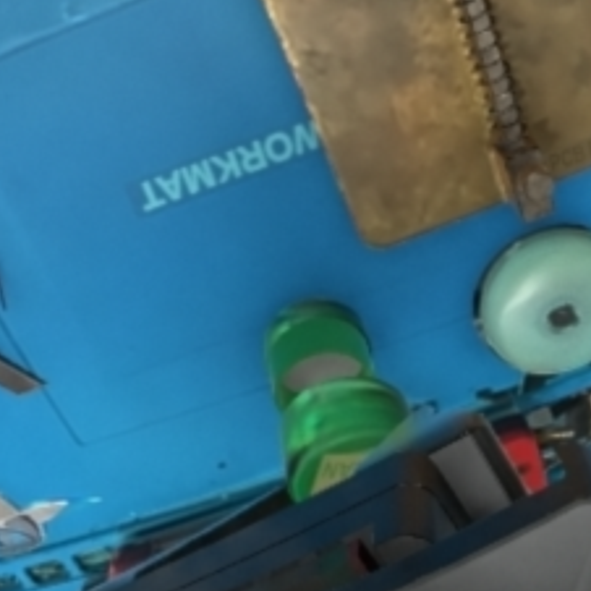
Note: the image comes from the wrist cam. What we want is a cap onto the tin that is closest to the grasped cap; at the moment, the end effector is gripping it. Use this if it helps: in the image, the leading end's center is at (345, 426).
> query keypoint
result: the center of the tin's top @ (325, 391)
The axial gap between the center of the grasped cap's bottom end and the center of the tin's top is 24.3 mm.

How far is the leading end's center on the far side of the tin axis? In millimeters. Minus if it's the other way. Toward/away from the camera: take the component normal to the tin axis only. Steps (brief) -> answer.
Leading end at (345, 426), tin at (325, 391)
Gap along the axis ≈ 24.3 mm
Pushed straight on, it lands at (331, 362)
Its miss has a component of 27.1 px nearer to the camera
Scale that way ≈ 3.18 px/mm
Offset = 27.1 / 3.18 = 8.5 mm
So: -8.5
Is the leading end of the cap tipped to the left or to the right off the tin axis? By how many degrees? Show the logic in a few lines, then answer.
Leading end at (345, 426)
10 mm back along its center line: (352, 458)
If it were straight, that would be at (352, 456)
The difference has a component of 0.1 px to the right
At about 4.67 px/mm, that's 0.1 / 4.67 = 0.0 mm
Its tail end leans asin(0.0 / 10) = 0° that way
So: 0°
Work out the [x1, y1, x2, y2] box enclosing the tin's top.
[273, 348, 377, 431]
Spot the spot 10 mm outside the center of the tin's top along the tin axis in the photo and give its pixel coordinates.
(331, 416)
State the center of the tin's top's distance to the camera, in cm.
22.8 cm
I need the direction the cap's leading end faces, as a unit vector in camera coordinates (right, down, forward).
[-0.09, -0.53, 0.84]
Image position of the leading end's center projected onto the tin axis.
(339, 456)
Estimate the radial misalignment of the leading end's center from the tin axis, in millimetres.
9.0 mm
